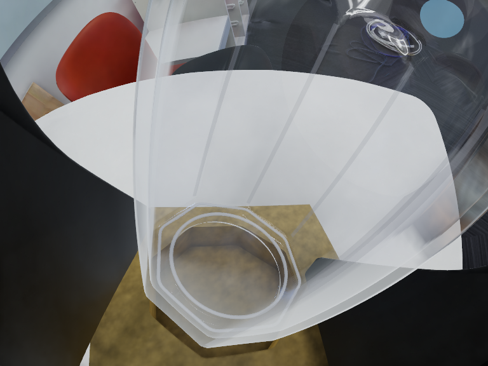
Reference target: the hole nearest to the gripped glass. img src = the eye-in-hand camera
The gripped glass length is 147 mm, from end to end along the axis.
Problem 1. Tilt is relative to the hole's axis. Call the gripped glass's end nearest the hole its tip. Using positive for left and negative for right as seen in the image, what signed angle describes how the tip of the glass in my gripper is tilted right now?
11°

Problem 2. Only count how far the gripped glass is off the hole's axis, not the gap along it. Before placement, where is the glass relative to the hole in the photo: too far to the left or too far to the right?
It's too far to the left.

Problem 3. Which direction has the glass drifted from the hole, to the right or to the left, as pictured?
It has drifted to the left.
